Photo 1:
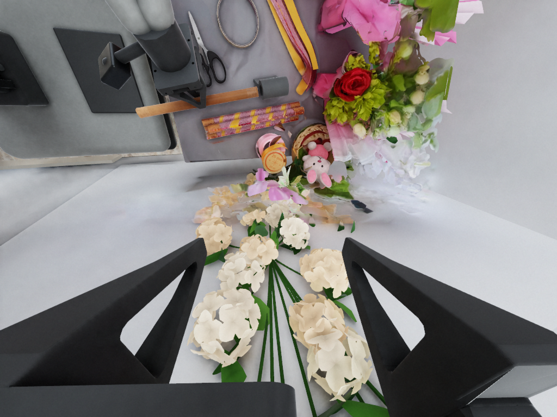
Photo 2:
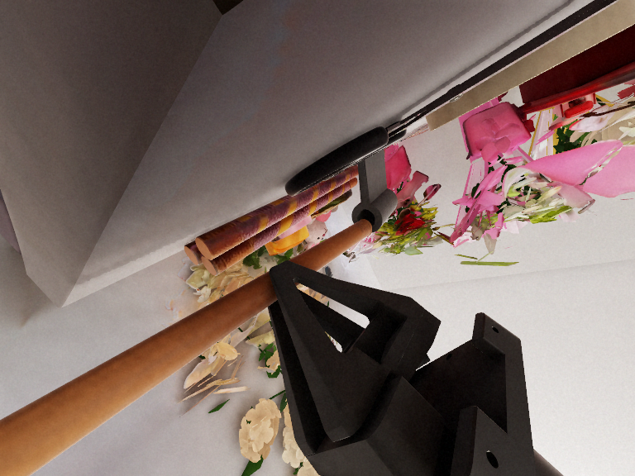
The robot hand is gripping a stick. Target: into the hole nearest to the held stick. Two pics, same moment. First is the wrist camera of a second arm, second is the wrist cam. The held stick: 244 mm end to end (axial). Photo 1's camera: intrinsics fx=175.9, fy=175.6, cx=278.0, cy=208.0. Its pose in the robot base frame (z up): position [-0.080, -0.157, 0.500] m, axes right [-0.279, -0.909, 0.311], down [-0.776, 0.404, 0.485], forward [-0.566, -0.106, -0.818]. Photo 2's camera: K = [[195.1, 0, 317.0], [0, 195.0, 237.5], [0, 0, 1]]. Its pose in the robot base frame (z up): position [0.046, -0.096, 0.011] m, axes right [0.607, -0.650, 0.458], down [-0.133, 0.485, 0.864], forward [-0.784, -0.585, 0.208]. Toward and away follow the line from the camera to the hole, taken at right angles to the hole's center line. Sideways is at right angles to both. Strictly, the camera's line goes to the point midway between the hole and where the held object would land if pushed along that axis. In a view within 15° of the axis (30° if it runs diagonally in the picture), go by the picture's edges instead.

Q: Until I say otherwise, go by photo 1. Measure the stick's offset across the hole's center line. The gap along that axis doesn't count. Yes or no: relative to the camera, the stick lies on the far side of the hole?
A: No
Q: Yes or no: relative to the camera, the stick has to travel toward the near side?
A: No
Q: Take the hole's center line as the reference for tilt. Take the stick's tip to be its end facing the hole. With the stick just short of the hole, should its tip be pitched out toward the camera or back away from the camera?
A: Back away from the camera
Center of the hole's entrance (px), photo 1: [261, 90]
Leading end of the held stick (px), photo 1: [257, 91]
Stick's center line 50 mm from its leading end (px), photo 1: [234, 95]
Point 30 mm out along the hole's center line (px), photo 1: [247, 92]
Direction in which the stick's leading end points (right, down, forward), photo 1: [0.98, -0.22, 0.05]
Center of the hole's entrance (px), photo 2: [366, 218]
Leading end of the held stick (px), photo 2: [364, 227]
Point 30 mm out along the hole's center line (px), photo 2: [354, 230]
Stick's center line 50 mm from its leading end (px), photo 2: [338, 243]
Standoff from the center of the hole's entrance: 9 mm
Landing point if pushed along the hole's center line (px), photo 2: [367, 224]
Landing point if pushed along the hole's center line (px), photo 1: [261, 90]
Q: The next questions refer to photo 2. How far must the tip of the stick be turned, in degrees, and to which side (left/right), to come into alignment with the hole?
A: 8 degrees, left
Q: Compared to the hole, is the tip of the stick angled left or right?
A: Right.
